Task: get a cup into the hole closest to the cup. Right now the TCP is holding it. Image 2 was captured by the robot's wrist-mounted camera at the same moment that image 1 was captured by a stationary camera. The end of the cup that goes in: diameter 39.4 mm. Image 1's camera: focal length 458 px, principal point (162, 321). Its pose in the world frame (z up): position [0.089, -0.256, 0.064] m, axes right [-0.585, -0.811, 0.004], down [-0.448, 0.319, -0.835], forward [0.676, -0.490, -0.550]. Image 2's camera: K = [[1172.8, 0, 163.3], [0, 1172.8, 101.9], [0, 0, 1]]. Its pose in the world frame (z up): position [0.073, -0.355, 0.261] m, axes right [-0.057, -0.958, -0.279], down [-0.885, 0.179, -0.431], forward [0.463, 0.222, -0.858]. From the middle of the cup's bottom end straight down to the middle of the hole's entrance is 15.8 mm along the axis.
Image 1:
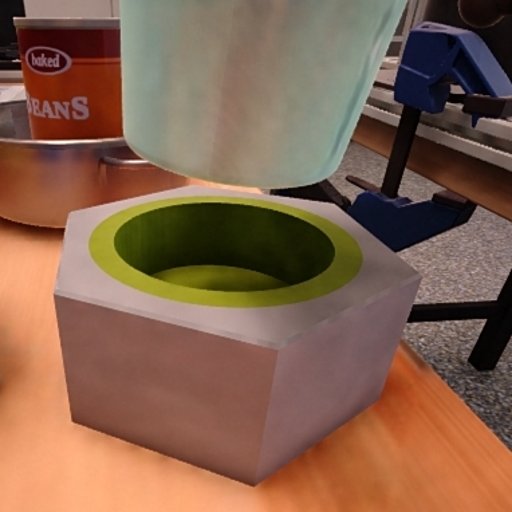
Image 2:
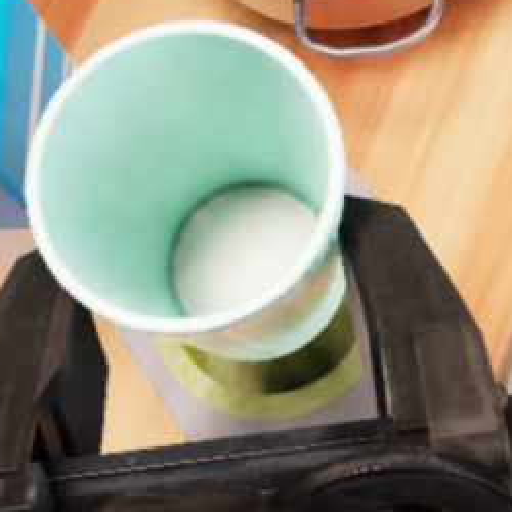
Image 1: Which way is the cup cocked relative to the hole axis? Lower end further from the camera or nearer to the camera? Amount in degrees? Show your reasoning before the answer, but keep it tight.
If it were straight, the cup would be seen about 77° from end-on
It's seen about 74° from end-on
Its upper end leans 77 - 74 = 3° nearer to the camera, so its lower end points further from the camera
Final answer: further, 3°

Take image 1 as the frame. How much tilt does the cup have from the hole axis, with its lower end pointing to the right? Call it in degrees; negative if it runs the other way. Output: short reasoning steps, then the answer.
Lower end at (228, 152)
20 mm back along its center line: (253, 17)
If it were straight, that would be at (239, 16)
The difference has a component of 13.9 px to the right
At about 6.69 px/mm, that's 13.9 / 6.69 = 2.1 mm
Its upper end leans asin(2.1 / 20) = 6° that way, so its lower end points to the left
Final answer: -6
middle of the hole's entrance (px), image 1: (222, 238)
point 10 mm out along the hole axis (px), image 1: (226, 186)
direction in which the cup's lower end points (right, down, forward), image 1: [-0.10, 0.80, 0.60]
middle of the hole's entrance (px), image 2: (267, 293)
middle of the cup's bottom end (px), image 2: (253, 266)
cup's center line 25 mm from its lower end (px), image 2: (230, 236)
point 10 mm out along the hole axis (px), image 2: (257, 278)
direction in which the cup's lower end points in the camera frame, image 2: [0.23, 0.34, 0.91]
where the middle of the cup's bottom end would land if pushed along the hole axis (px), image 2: (269, 290)
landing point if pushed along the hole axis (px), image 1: (221, 236)

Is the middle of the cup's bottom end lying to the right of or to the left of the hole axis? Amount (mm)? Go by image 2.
right, 0.4 mm
